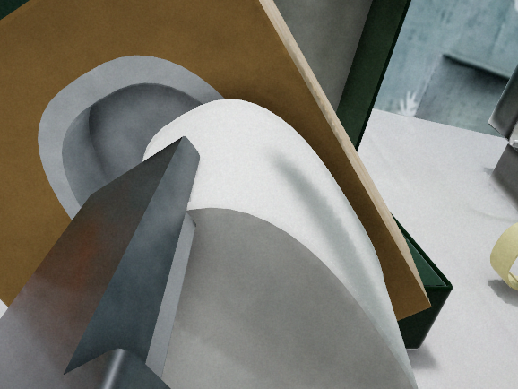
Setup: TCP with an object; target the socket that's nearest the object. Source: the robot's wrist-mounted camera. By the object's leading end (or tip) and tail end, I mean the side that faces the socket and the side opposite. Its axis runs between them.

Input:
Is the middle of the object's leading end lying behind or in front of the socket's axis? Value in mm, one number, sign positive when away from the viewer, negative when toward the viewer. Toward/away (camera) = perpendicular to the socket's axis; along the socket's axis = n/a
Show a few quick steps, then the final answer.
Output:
Leading end at (270, 238), socket at (193, 223)
Gap along the axis ≈ 13.4 mm
Pushed straight in, it lands at (270, 208)
Its miss has a component of 24.3 px toward the viewer
Scale that way ≈ 3.43 px/mm
Offset = 24.3 / 3.43 = 7.1 mm
So: -7.1
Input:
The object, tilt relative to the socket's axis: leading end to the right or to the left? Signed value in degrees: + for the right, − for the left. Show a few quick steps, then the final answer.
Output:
Leading end at (270, 238)
30 mm back along its center line: (272, 330)
If it were straight, that would be at (269, 329)
The difference has a component of 2.9 px to the right
At about 5.56 px/mm, that's 2.9 / 5.56 = 0.5 mm
Its tail end leans asin(0.5 / 30) = 1° that way, so its leading end points to the left
So: -1
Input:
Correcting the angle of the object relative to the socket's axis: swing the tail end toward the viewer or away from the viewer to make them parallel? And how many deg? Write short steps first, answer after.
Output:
Leading end at (270, 238)
30 mm back along its center line: (272, 330)
If it were straight, that would be at (269, 329)
The difference has a component of 0.5 px away from the viewer
At about 4.34 px/mm, that's 0.5 / 4.34 = 0.1 mm
Its tail end leans asin(0.1 / 30) = 0° that way
So: 0 deg
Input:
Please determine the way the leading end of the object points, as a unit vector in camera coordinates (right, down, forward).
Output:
[0.00, -0.45, 0.89]
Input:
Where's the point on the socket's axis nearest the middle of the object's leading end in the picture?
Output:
(185, 253)
